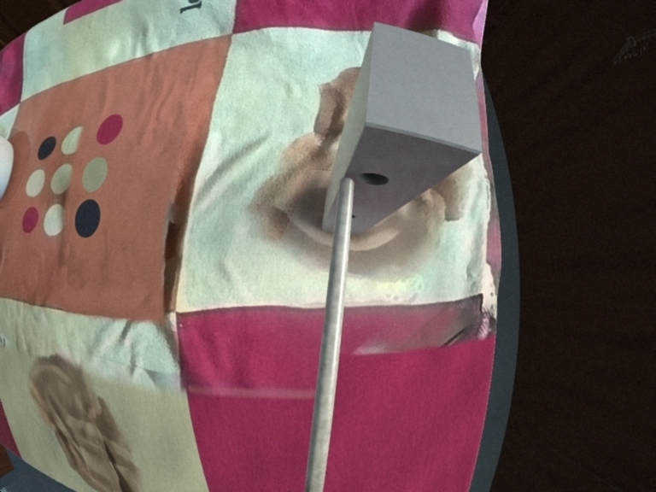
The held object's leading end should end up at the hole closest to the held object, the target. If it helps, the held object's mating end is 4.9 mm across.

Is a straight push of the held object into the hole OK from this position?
Not yet. Move the held object 8.0 mm right and 2.9 mm away from the camera. Then push it straight in.
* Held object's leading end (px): [346, 179]
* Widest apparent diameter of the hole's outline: 33 px
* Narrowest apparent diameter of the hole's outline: 11 px
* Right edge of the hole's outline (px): [389, 181]
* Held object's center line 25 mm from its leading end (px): [339, 260]
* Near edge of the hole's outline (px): [374, 173]
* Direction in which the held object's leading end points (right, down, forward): [0.10, -0.99, 0.09]
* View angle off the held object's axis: 71°
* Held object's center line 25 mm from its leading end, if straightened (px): [336, 260]
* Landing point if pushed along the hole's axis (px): [347, 173]
